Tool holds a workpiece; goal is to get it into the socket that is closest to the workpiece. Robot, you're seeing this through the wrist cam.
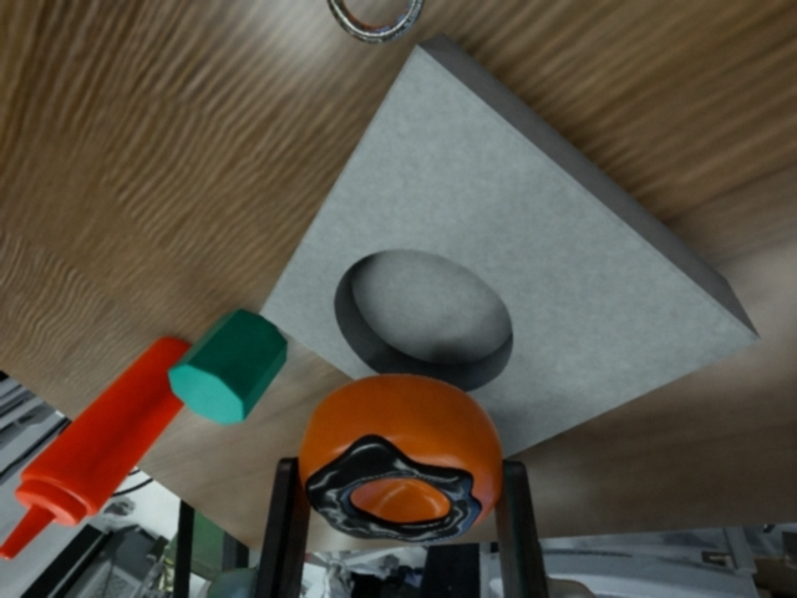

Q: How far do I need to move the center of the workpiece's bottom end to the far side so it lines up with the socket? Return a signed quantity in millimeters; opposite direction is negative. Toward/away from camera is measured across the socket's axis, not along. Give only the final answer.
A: -20.9

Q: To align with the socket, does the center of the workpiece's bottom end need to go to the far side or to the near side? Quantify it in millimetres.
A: Near side, 20.9 mm

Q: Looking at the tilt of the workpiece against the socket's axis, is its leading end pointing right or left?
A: Left

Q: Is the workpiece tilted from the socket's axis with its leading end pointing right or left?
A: Left
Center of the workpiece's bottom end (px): (402, 427)
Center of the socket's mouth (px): (419, 330)
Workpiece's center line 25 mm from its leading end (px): (400, 504)
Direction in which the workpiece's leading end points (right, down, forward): [0.03, -0.61, 0.79]

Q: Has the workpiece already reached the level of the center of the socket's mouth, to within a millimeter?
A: No
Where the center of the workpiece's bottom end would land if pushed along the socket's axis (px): (420, 374)
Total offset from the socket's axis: 21.7 mm
